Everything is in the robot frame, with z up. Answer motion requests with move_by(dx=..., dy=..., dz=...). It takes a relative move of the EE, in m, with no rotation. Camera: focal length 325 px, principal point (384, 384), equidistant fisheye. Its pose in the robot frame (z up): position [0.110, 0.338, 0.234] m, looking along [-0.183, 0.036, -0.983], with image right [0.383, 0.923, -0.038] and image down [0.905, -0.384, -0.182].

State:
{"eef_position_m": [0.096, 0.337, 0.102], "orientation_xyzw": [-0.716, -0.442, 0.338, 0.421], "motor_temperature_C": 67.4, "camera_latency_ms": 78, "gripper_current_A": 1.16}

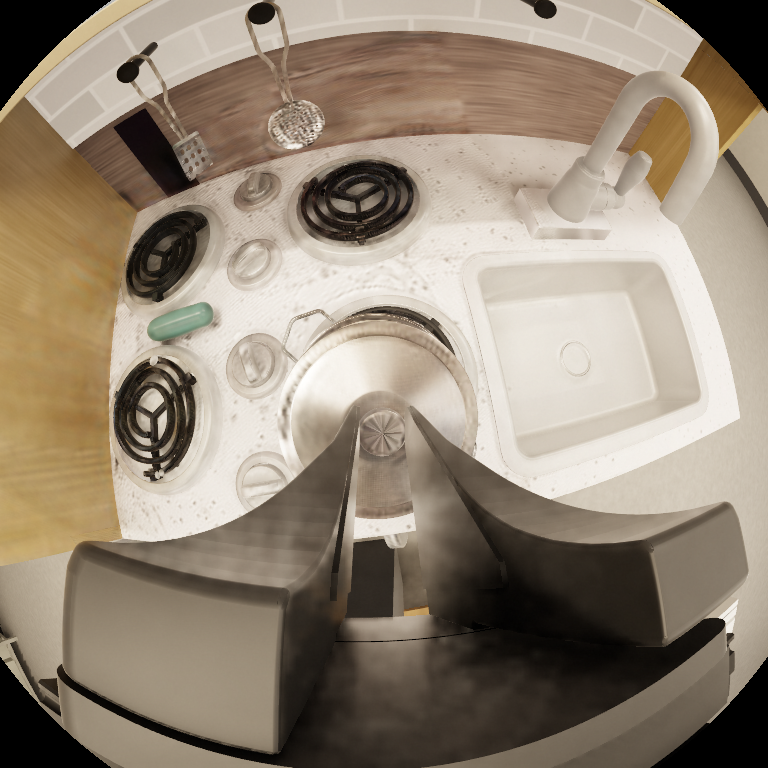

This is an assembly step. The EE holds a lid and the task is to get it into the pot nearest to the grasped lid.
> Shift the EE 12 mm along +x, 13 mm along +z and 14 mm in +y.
move_by(dx=0.012, dy=0.014, dz=0.013)
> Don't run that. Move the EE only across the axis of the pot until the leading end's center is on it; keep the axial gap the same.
move_by(dx=-0.020, dy=0.002, dz=0.000)
